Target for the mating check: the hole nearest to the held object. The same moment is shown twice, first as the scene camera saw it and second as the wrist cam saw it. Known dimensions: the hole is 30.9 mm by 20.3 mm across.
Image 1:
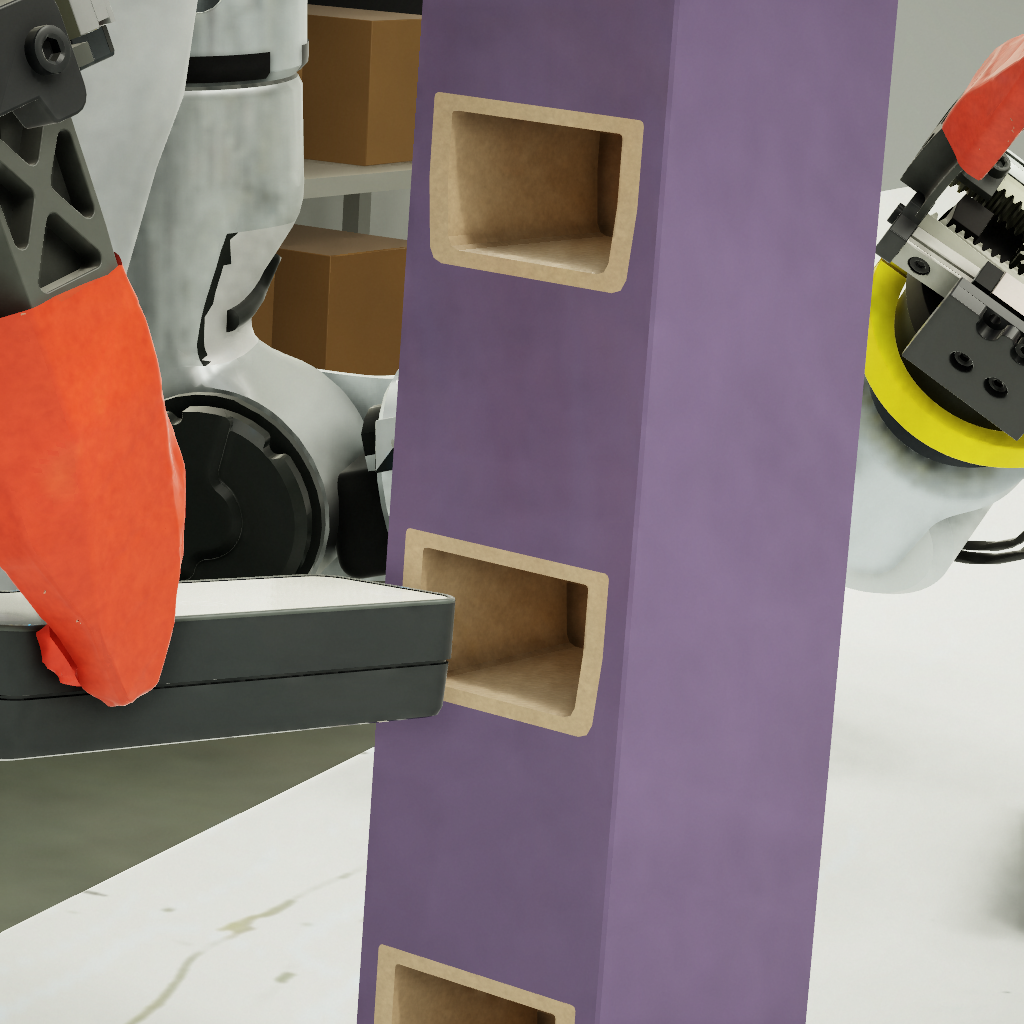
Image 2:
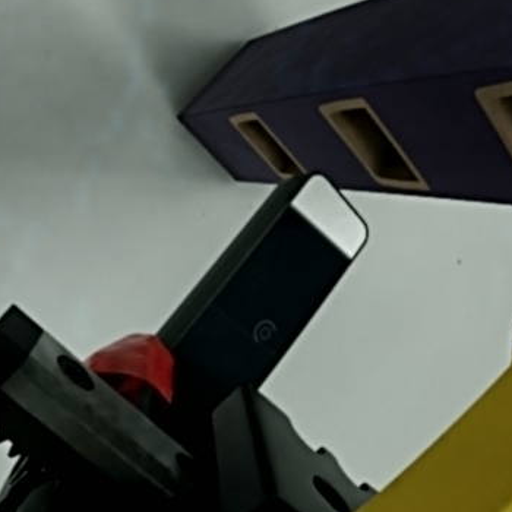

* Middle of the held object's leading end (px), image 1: [391, 642]
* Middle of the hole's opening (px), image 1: [499, 632]
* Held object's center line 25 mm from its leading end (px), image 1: [272, 652]
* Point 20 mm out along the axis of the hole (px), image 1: [413, 652]
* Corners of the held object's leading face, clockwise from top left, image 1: [331, 573], [462, 596], [453, 713], [323, 688]
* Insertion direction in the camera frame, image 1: [0.61, -0.12, 0.78]
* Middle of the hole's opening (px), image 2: [372, 146]
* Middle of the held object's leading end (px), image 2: [330, 200]
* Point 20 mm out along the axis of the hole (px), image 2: [336, 193]
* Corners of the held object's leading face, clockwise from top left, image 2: [288, 172], [320, 167], [372, 228], [338, 228]
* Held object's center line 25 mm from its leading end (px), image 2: [281, 264]
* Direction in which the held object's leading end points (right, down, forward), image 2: [0.62, -0.73, 0.28]
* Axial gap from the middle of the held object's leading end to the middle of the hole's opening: 23.7 mm
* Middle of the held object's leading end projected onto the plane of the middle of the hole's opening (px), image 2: [373, 143]
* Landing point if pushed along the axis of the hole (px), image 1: [494, 620]
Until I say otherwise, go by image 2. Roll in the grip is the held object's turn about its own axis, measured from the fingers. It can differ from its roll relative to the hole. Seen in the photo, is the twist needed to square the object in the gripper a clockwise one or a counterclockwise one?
It's a counterclockwise twist.
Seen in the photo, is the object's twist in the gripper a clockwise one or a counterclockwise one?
It's a clockwise twist.
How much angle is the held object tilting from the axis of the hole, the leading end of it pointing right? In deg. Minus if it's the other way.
-1.1
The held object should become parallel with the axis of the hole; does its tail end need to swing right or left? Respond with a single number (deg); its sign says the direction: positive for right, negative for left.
-1.1
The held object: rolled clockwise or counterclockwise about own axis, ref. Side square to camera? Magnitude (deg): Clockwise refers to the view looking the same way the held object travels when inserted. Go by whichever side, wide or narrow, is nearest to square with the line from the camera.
26.1° clockwise
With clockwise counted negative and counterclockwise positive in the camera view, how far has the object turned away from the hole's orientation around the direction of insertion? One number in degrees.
+3.6°
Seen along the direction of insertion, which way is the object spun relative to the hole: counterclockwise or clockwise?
It's spun counterclockwise.
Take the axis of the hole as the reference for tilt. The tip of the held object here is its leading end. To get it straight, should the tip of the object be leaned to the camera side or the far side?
Lean it 5.2° to the camera side.
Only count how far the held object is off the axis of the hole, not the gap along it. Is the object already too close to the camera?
Yes
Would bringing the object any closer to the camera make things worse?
Yes
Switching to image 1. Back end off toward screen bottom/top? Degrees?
Toward screen top, 5.3°
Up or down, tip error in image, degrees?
Down 5.3°
